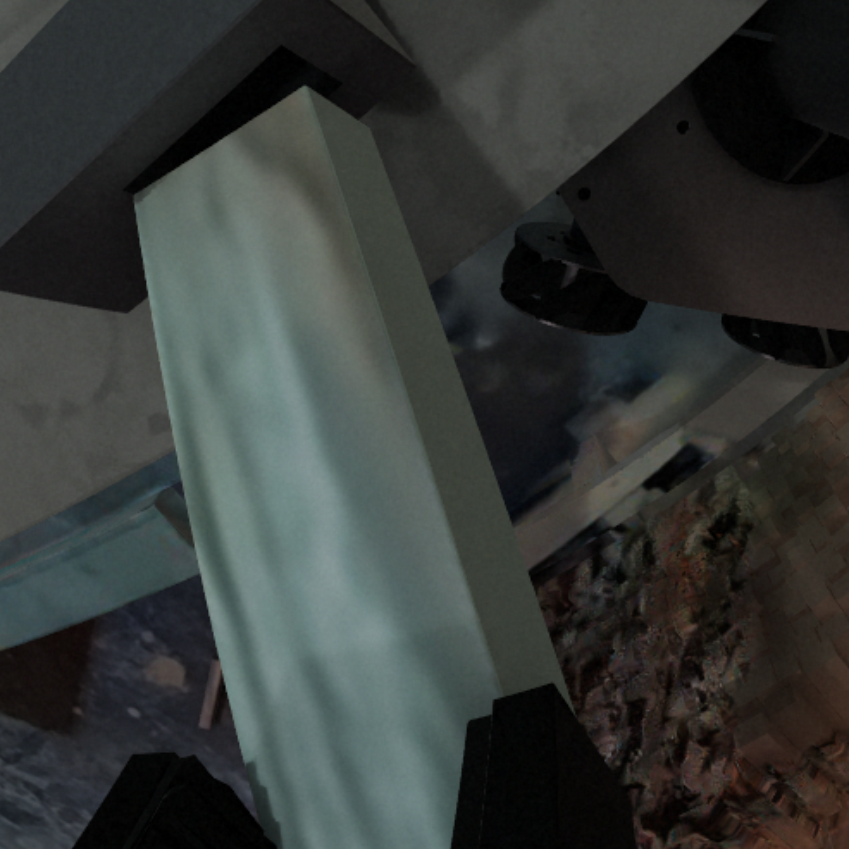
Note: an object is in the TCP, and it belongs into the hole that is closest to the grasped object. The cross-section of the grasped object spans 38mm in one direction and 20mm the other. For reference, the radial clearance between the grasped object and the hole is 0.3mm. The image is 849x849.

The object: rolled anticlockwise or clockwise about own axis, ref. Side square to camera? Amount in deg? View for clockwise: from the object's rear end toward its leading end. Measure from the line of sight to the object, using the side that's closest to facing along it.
Anticlockwise, 31 degrees
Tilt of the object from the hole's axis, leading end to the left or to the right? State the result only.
Right
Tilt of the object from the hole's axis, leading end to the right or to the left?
Right
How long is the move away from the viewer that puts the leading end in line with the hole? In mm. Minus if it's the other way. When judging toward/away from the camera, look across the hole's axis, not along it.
0.1
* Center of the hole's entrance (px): [234, 137]
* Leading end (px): [250, 162]
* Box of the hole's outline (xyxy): [121, 44, 343, 213]
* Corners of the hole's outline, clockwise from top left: [121, 190], [280, 44], [343, 83], [195, 213]
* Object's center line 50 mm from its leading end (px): [324, 441]
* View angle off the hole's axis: 57 degrees
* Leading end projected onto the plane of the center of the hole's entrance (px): [235, 136]
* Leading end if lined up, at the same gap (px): [249, 164]
